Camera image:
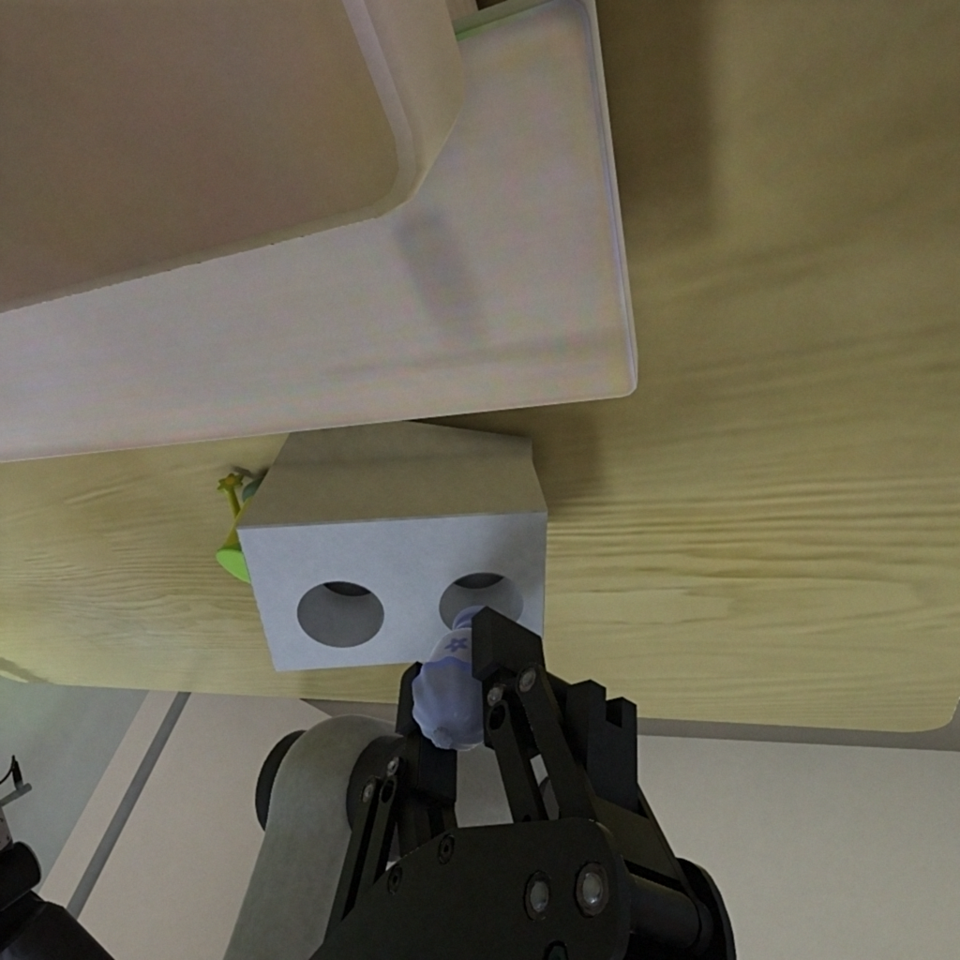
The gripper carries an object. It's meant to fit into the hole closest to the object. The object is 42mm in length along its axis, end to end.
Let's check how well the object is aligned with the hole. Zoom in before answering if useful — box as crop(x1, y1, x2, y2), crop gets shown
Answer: crop(360, 500, 640, 780)
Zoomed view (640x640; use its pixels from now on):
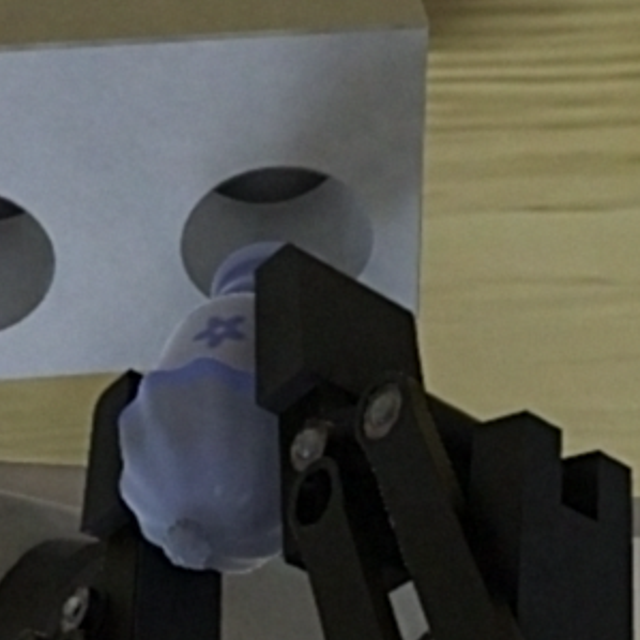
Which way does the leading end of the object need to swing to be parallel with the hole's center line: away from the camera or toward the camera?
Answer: Toward
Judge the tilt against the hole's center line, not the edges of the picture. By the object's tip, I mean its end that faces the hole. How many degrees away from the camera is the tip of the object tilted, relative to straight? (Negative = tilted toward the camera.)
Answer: 8°
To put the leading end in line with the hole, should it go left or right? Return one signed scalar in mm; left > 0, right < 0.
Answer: 0
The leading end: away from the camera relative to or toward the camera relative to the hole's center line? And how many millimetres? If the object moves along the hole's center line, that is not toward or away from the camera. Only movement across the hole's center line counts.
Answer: 0 mm
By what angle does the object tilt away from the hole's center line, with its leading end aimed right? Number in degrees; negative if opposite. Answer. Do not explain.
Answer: 18
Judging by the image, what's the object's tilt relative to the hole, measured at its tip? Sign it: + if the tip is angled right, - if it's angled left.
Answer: 18°
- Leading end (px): (287, 306)
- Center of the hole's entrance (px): (278, 244)
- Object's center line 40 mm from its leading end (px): (186, 544)
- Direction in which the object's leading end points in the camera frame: [0.26, -0.35, 0.90]
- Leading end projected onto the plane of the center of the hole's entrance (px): (280, 245)
